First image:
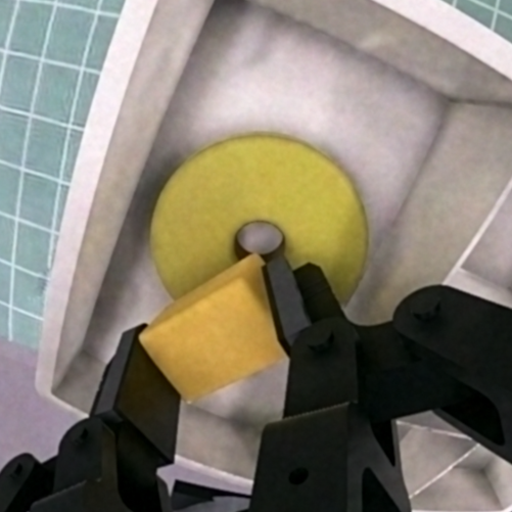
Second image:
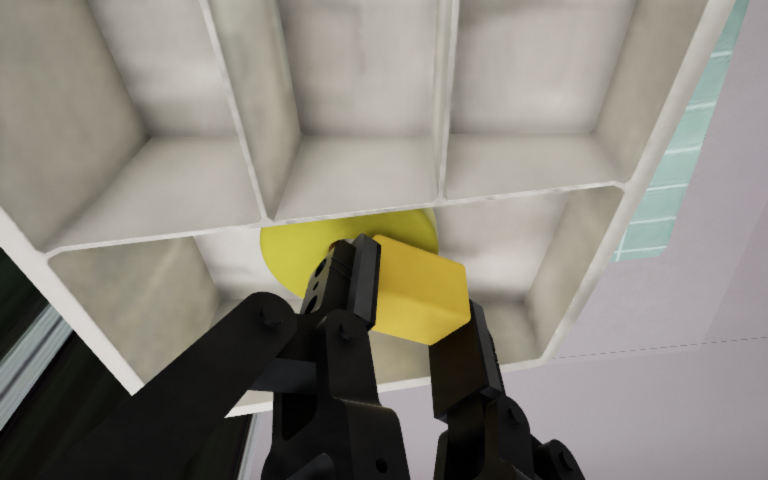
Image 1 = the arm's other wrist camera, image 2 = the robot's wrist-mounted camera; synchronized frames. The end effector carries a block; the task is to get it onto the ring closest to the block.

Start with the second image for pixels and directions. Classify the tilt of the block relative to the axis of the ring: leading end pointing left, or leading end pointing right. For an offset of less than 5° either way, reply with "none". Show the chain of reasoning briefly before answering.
Leading end at (405,265)
20 mm back along its center line: (405,315)
If it were straight, that would be at (405,309)
The difference has a component of 0.8 px right
At about 3.1 px/mm, that's 0.8 / 3.1 = 0.3 mm
Its tail end leans asin(0.3 / 20) = 1° that way, so its leading end points left
Answer: none
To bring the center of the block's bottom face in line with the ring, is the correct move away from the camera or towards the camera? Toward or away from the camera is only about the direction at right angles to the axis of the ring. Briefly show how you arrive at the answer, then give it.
The second image: leading end at (405,265), ring at (348,258)
The first image: leading end at (231,312), ring at (259,249)
Let g be the gap along the axis, d the offset away from the second image's camera, and s the offset to the right in the second image
s ≈ 20.5 mm
In the second image it looks -0.1 mm out along the axis: 0.71 g + 0.7 d - 0.07 s = -0.1
In the first image it looks -7.7 mm across the axis (right is positive): -0.89 d - 0.46 s = -7.7
Solving: g = 3.8 mm, d = -1.9 mm
Answer: Away
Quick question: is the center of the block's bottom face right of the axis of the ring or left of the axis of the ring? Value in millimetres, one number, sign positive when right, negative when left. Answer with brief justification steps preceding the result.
Leading end at (405,265), ring at (348,258)
Gap along the axis ≈ 3.8 mm
Pushed straight on, it lands at (405,257)
Its miss has a component of 56.4 px right
Scale that way ≈ 2.75 px/mm
Offset = 56.4 / 2.75 = 20.5 mm
Answer: 20.5
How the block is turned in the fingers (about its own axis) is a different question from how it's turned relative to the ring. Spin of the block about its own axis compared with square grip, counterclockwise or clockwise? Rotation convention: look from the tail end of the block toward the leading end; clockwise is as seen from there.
Counterclockwise
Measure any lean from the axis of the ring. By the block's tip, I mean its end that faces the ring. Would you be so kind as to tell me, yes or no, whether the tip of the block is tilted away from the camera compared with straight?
No
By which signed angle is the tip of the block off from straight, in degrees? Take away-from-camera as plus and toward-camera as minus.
-10°
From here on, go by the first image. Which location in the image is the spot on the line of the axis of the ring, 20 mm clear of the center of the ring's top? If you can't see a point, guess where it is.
(258,278)
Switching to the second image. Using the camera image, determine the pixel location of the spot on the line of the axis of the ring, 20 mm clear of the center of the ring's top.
(343,300)
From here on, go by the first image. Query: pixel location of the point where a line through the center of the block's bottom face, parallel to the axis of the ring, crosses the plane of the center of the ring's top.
(232,306)
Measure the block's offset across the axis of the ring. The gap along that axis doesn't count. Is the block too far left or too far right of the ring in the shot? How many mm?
Left, 6.3 mm
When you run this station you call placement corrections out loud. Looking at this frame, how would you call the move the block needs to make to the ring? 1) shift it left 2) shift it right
2
